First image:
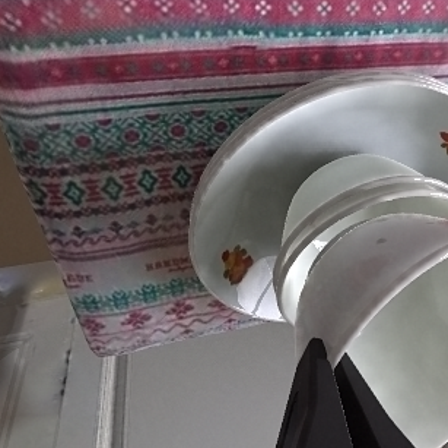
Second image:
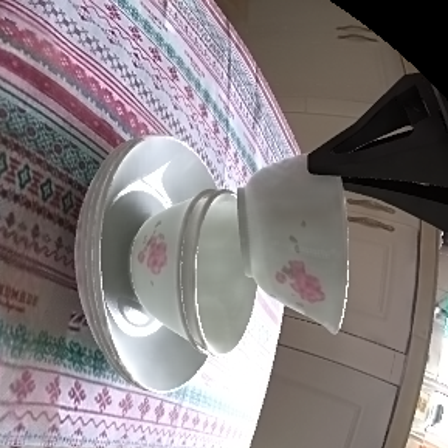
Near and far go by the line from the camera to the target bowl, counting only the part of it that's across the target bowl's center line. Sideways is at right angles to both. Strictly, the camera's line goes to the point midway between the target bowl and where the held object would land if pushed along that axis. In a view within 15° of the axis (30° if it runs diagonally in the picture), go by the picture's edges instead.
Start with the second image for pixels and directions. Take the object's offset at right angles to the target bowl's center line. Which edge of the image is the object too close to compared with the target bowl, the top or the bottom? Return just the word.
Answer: top
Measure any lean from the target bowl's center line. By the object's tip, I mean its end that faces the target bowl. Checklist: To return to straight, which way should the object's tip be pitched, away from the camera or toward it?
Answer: The tip should be pitched 15° away from the camera.
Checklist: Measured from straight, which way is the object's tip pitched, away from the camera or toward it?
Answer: The tip is pitched 15° toward the camera.
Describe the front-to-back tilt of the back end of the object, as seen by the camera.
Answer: Leaning away from the camera
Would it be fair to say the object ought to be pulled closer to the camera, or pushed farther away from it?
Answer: pushed
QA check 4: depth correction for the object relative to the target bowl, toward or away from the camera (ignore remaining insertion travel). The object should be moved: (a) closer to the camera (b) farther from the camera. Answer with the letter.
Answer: b
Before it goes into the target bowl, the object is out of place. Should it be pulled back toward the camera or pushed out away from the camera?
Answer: Pushed out
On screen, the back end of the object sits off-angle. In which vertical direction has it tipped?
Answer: Up
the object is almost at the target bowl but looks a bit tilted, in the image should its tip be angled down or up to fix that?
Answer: its tip should be angled up.
